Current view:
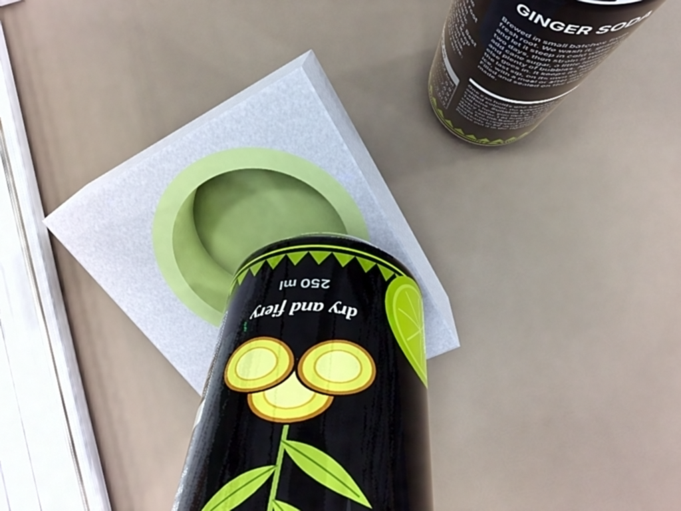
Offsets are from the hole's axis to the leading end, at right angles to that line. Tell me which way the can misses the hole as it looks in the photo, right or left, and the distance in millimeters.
Right, 23.0 millimeters
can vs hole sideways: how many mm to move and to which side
23.0 mm, left
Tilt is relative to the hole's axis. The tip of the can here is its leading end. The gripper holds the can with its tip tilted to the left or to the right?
The tip is tilted to the left.
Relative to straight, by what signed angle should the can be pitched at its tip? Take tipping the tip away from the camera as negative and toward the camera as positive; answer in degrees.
-18°
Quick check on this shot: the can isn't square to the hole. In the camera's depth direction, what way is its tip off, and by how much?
Toward the camera, 18°
